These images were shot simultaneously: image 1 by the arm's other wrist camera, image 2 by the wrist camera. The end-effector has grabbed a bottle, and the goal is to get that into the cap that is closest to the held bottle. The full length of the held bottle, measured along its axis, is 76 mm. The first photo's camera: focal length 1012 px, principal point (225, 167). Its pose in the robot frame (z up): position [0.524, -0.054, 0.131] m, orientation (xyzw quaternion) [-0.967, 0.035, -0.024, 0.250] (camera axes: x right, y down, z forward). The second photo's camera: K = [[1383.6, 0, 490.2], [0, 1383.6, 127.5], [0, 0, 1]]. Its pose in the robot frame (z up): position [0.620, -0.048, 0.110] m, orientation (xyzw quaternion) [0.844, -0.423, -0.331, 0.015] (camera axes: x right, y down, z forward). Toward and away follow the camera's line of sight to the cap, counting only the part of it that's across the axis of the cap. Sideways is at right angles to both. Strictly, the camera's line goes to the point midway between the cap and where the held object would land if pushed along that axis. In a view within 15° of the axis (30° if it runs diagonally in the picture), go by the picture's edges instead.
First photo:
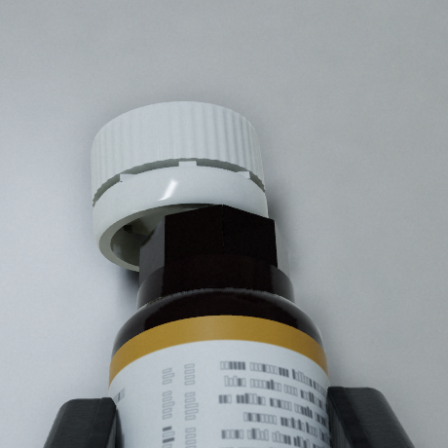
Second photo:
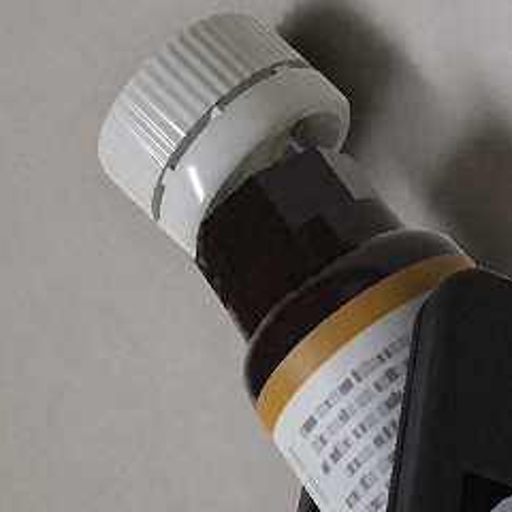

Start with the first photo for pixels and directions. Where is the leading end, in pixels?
(214, 248)

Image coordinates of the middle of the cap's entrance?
(182, 241)

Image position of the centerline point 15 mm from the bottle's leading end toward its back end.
(218, 359)

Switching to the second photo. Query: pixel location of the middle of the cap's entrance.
(275, 181)

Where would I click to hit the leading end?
(272, 207)

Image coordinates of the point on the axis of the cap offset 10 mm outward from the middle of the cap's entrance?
(343, 244)

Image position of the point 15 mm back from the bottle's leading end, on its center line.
(359, 327)

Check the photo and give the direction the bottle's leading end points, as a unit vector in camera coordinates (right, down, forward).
[-0.59, -0.72, 0.36]

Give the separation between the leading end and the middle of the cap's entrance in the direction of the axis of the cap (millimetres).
4 mm

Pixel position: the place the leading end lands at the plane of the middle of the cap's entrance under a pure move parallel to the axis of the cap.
(241, 178)

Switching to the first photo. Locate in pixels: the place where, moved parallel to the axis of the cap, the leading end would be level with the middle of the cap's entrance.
(211, 216)

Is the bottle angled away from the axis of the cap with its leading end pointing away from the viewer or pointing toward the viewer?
away

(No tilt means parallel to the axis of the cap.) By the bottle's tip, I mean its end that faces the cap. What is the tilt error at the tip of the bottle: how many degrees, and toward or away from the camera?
10.3° away from the camera

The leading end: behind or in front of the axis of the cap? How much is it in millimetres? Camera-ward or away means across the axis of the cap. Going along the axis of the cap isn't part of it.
in front, 7 mm

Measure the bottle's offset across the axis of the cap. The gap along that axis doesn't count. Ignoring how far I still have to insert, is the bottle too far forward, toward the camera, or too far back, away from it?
It's too far forward.

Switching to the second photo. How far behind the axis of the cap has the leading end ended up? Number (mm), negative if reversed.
-7

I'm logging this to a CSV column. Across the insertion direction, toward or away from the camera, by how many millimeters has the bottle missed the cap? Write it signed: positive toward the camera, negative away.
7
